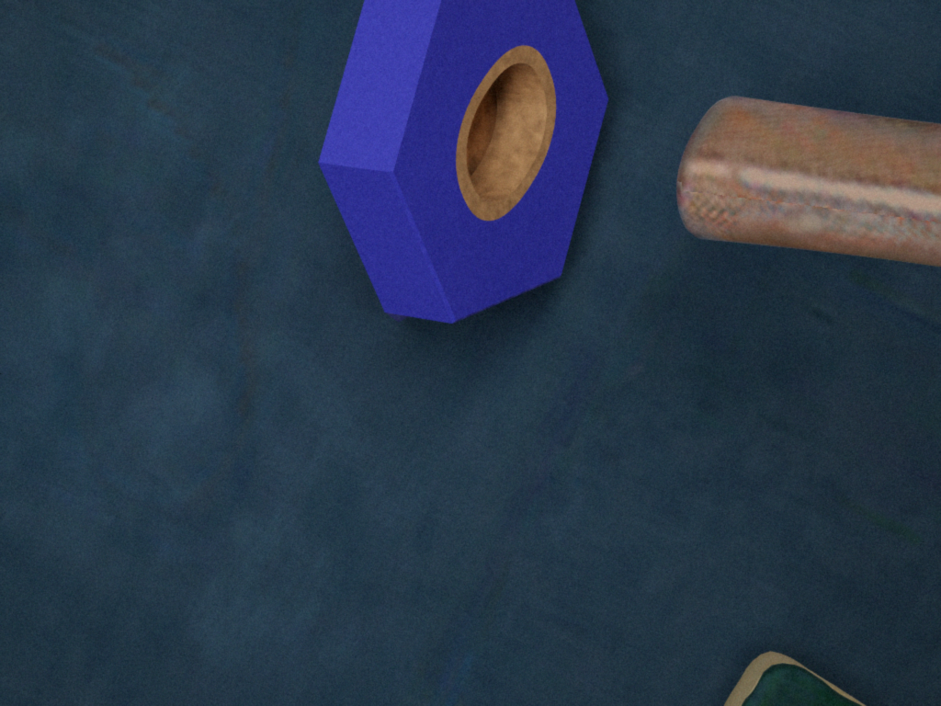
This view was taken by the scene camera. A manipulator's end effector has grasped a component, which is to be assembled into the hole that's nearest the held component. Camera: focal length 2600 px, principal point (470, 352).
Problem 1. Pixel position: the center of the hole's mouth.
(507, 133)
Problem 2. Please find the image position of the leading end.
(709, 166)
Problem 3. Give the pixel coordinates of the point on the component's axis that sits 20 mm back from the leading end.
(810, 179)
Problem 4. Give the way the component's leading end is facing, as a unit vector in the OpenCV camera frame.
[-0.83, -0.15, 0.54]
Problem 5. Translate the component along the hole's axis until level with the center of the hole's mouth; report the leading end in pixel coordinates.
(488, 139)
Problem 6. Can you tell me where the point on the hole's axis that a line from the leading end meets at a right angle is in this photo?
(726, 158)
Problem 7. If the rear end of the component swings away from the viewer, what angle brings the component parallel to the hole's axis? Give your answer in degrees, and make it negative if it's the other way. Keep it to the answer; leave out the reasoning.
0.1
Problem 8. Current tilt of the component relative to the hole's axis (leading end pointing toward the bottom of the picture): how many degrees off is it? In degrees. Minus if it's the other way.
-0.6
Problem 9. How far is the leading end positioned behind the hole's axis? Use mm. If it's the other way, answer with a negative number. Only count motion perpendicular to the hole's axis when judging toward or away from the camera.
-6
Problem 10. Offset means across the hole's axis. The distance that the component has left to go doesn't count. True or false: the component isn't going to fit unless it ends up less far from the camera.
False
